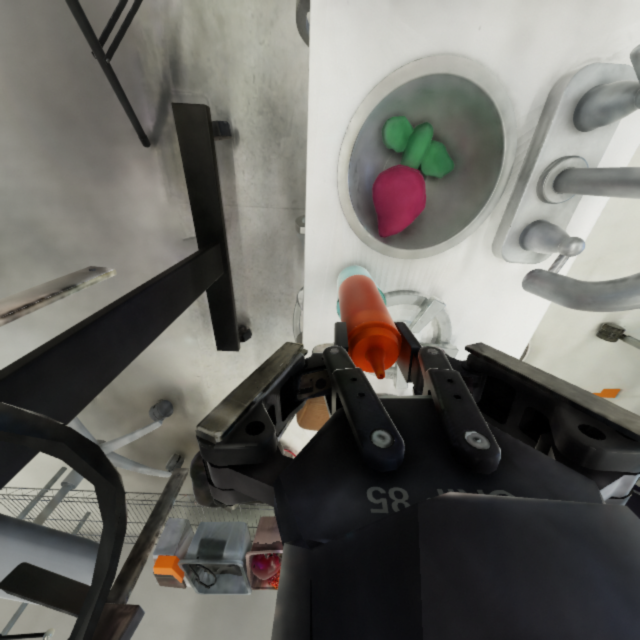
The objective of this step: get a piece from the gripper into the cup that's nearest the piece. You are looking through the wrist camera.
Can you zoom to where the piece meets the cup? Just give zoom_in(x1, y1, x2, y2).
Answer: zoom_in(230, 220, 440, 430)
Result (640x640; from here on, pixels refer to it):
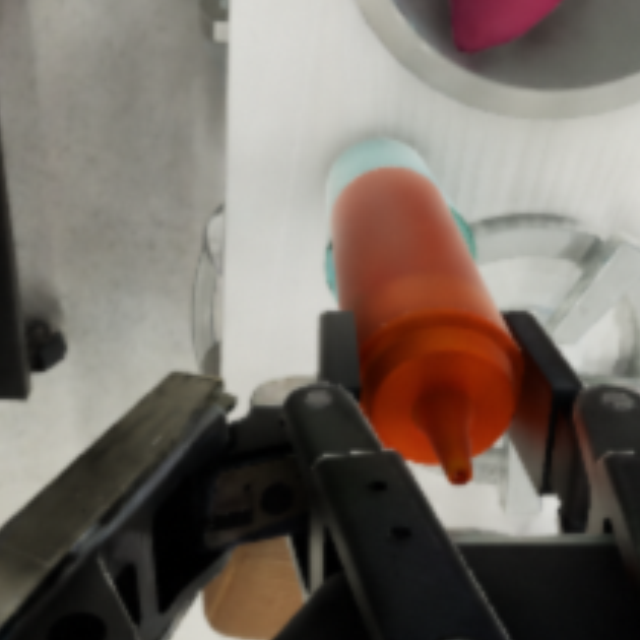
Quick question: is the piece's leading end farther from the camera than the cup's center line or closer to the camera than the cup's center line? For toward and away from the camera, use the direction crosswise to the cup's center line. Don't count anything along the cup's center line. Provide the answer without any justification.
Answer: closer
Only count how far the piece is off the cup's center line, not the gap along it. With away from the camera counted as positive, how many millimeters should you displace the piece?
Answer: 19.6 mm
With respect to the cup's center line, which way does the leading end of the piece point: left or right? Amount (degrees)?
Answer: 0°
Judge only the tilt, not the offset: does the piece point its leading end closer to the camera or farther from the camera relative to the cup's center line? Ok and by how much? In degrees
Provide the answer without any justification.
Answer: farther, 1°
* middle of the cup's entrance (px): (400, 265)
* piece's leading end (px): (387, 220)
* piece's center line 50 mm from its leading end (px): (411, 304)
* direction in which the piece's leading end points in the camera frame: [0.02, -0.49, 0.87]
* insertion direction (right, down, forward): [0.01, -0.49, 0.87]
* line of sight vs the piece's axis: 24°
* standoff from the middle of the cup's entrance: 8.3 mm
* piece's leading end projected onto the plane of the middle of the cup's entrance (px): (384, 209)
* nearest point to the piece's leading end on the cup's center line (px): (404, 277)
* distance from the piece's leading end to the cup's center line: 19.6 mm
